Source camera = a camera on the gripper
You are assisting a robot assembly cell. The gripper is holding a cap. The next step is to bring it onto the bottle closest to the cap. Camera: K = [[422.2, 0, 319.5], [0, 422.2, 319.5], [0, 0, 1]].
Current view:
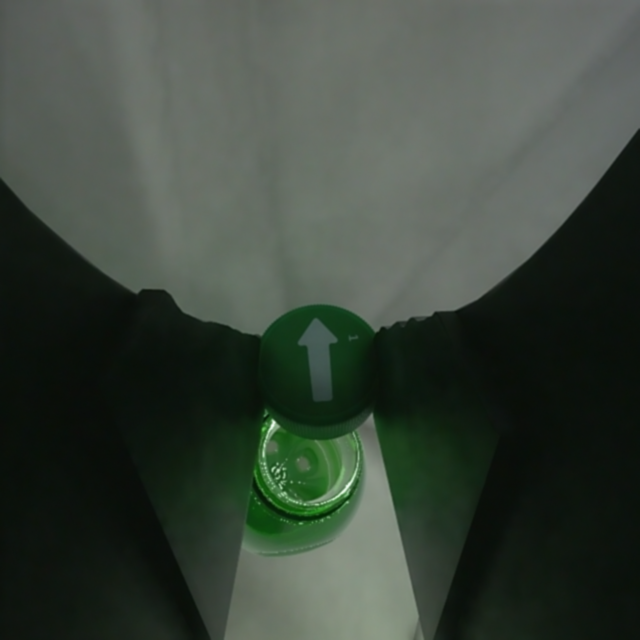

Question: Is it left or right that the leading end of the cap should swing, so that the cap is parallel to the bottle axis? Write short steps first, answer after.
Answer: Leading end at (320, 379)
10 mm back along its center line: (319, 363)
If it were straight, that would be at (326, 368)
The difference has a component of 7.2 px left
At about 4.39 px/mm, that's 7.2 / 4.39 = 1.6 mm
Its back end leans asin(1.6 / 10) = 9° that way, so its leading end points right
Answer: Left
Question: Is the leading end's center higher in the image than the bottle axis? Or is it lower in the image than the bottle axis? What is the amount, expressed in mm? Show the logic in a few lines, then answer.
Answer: Leading end at (320, 379), bottle at (311, 452)
Gap along the axis ≈ 3.6 mm
Pushed straight on, it lands at (317, 383)
Its miss has a component of 70.0 px up in the image
Scale that way ≈ 4.11 px/mm
Offset = 70.0 / 4.11 = 17.0 mm
Answer: 17.0 mm higher
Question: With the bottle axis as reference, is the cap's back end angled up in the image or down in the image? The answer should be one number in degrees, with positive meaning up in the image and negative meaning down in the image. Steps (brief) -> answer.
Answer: Leading end at (320, 379)
10 mm back along its center line: (319, 363)
If it were straight, that would be at (326, 368)
The difference has a component of 4.7 px up in the image
At about 4.28 px/mm, that's 4.7 / 4.28 = 1.1 mm
Its back end leans asin(1.1 / 10) = 6° that way, so its leading end points down in the image
Answer: 6
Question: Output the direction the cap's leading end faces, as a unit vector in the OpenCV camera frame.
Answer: [0.01, 0.49, 0.87]
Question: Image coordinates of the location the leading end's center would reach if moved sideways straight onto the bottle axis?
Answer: (313, 451)
